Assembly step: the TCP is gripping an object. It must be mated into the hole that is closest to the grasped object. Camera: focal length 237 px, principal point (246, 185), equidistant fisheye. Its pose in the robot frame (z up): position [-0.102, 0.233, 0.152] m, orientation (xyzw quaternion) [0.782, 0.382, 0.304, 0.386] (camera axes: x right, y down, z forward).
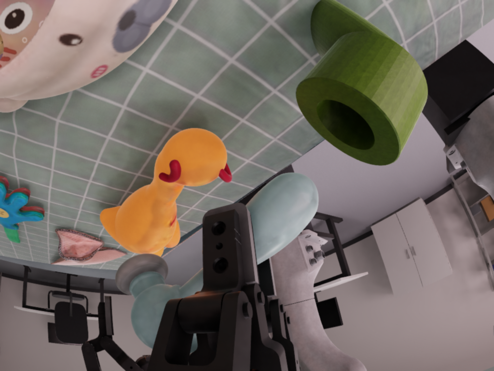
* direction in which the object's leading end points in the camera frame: [0.72, -0.66, 0.19]

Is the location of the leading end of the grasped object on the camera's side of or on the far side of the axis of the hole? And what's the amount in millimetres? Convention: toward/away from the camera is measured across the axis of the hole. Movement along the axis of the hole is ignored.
far side, 20 mm

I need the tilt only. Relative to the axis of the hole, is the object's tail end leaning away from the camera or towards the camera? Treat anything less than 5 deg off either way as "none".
towards

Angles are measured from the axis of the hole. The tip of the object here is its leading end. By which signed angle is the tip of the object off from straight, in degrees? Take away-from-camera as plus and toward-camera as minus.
+11°

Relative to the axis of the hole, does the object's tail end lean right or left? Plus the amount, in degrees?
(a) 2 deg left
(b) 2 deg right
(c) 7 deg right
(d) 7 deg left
d

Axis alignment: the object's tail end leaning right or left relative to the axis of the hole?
left
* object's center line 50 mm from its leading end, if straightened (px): (253, 253)
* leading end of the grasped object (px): (310, 181)
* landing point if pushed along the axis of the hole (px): (338, 141)
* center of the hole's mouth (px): (344, 126)

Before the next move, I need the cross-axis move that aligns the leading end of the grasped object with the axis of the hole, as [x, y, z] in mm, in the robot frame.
[-18.5, 5.4, 5.6]
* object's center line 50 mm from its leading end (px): (243, 246)
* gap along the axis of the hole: 30 mm

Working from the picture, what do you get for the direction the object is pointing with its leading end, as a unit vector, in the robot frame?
[0.29, 0.80, -0.52]

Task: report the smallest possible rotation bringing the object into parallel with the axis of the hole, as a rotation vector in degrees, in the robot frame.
[-1, 7, 10]
